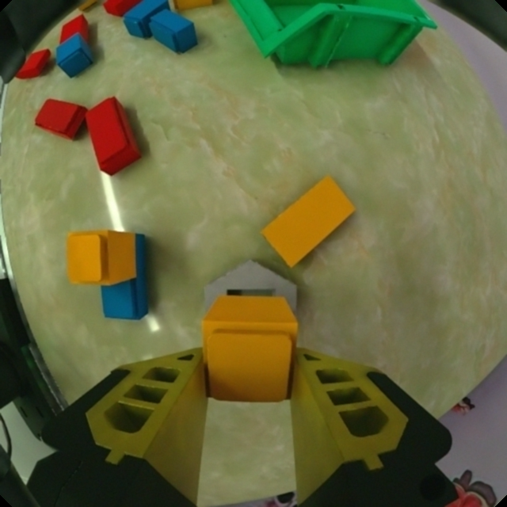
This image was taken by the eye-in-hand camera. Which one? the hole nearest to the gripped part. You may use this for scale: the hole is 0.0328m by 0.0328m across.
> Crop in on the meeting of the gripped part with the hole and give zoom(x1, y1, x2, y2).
zoom(140, 240, 320, 420)
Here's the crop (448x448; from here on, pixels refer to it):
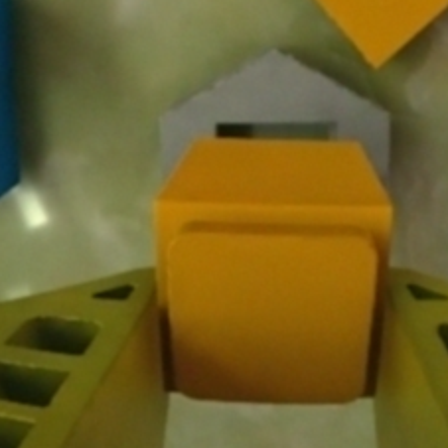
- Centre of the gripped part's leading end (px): (275, 217)
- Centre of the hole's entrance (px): (276, 181)
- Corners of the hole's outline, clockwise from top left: (214, 123), (337, 121), (336, 235), (217, 238)
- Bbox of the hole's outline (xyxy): [214, 121, 337, 238]
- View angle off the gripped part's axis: 20°
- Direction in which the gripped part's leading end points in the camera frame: [0.00, -0.05, 1.00]
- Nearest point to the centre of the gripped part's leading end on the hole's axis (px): (287, 240)
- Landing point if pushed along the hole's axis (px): (267, 163)
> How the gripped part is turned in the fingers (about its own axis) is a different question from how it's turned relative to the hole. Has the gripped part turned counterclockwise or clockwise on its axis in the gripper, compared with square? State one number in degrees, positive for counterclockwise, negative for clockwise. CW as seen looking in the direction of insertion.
-1
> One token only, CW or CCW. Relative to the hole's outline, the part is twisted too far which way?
CW
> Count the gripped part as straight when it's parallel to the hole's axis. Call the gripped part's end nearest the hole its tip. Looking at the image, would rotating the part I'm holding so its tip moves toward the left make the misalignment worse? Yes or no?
No
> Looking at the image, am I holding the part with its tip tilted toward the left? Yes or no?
No
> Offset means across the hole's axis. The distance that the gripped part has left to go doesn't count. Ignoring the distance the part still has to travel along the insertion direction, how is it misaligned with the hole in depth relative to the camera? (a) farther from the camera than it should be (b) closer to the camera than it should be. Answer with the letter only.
b
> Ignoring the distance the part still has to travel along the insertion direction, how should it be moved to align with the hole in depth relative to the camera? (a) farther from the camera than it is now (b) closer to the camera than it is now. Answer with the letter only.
a
